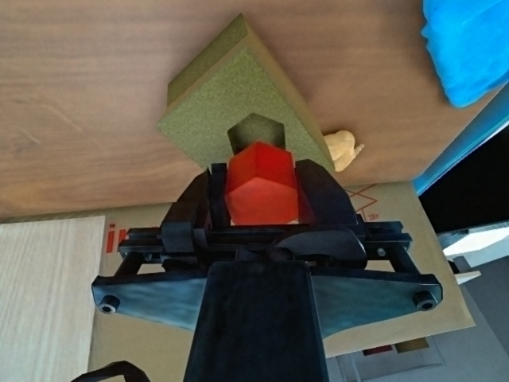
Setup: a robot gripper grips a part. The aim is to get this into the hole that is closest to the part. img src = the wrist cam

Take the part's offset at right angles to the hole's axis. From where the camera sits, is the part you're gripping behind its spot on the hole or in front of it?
Behind
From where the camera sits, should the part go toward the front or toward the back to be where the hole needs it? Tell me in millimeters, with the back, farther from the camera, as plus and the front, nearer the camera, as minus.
-1.8 mm
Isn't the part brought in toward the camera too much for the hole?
No
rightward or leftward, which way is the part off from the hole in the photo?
rightward
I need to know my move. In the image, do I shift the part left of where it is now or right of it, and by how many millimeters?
Left of it, 3.0 mm
